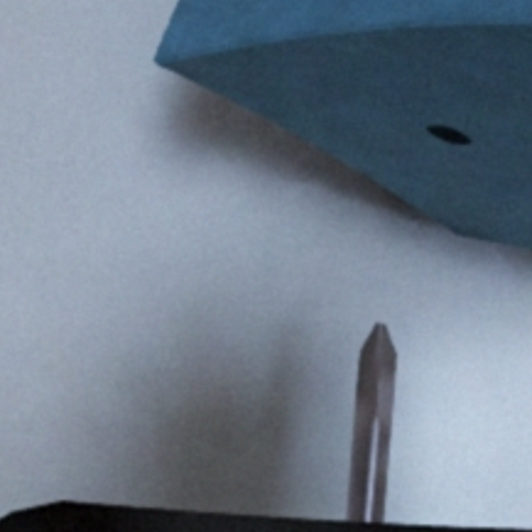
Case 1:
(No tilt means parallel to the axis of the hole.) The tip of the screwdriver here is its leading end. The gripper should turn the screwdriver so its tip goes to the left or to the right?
So the tip goes to the right.
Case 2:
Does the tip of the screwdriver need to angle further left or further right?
Further right
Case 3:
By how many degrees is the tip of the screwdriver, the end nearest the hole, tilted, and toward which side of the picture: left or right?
14° to the left
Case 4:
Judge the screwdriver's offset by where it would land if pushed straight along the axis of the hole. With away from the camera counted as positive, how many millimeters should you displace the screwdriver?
-3 mm
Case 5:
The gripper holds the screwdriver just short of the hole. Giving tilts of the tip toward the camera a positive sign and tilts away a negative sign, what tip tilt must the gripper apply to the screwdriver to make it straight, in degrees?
+8°
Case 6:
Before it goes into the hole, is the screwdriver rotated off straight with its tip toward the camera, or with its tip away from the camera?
It's rotated with its tip away from the camera.
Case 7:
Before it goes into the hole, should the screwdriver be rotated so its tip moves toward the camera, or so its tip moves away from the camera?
It should be rotated so its tip moves toward the camera.
